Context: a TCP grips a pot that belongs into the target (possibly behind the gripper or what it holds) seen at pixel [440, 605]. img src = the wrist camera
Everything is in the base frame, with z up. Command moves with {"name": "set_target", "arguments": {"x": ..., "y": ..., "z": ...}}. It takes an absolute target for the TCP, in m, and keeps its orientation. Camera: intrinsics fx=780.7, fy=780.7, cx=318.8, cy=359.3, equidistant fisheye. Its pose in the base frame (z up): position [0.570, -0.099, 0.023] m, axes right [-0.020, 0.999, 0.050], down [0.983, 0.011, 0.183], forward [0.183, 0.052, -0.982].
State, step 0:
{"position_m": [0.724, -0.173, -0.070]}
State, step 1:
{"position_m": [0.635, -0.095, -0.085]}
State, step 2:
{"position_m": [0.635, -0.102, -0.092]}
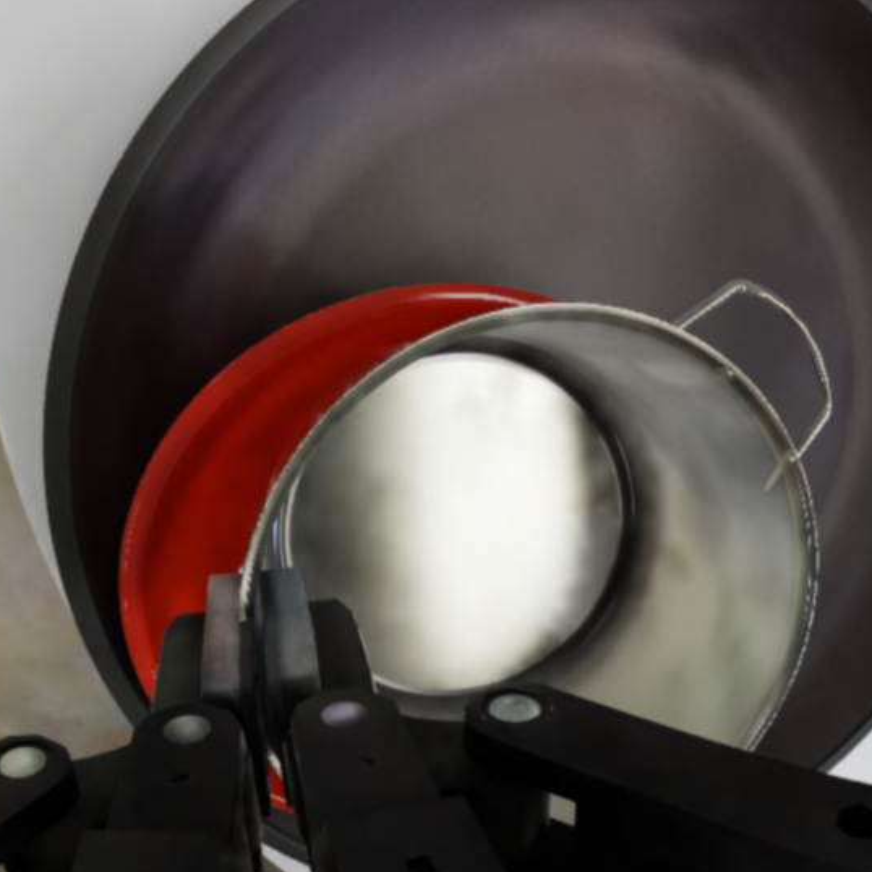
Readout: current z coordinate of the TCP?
-0.092 m
